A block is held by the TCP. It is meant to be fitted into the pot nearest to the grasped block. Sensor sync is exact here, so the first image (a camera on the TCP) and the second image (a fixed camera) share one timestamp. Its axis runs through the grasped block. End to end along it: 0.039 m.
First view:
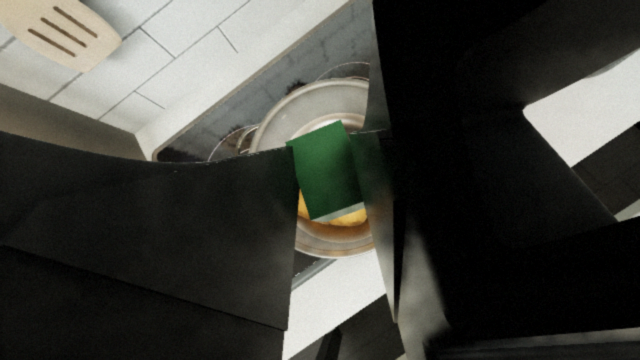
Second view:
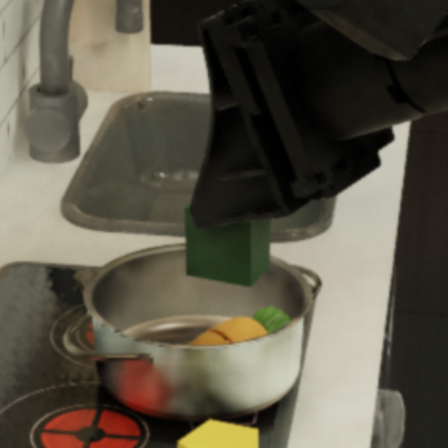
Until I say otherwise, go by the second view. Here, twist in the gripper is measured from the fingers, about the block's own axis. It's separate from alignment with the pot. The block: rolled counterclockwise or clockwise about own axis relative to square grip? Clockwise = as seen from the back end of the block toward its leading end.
Counterclockwise
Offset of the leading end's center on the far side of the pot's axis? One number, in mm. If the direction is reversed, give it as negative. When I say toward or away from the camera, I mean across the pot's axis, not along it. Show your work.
The second view: leading end at (228, 270), pot at (198, 291)
The first view: leading end at (337, 183), pot at (332, 162)
Let g be the gap along the axis, d the offset away from the second view's camera, and s the offset to the right in the second view
s ≈ 15.9 mm
In the second view it looks 11.1 mm out along the axis: 0.89 g + 0.46 d = 11.1
In the first view it looks -3.5 mm across the axis (right is positive): 0.97 d + 0.23 s = -3.5
Solving: g = 16.3 mm, d = -7.4 mm
Answer: -7.4
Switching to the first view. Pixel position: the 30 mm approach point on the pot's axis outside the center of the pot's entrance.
(324, 149)
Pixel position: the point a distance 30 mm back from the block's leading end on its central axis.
(329, 173)
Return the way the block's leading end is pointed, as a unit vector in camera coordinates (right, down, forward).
[0.19, 0.18, 0.96]
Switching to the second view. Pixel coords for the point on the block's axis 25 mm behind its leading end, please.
(227, 227)
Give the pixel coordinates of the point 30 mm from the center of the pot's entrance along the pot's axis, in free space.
(198, 241)
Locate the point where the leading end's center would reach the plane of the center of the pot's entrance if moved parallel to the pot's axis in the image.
(228, 298)
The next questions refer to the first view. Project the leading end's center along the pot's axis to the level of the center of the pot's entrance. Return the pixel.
(340, 187)
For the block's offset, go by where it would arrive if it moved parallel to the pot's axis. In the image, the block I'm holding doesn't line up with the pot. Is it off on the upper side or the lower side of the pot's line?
lower
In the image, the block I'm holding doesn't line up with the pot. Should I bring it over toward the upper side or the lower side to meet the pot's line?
upper
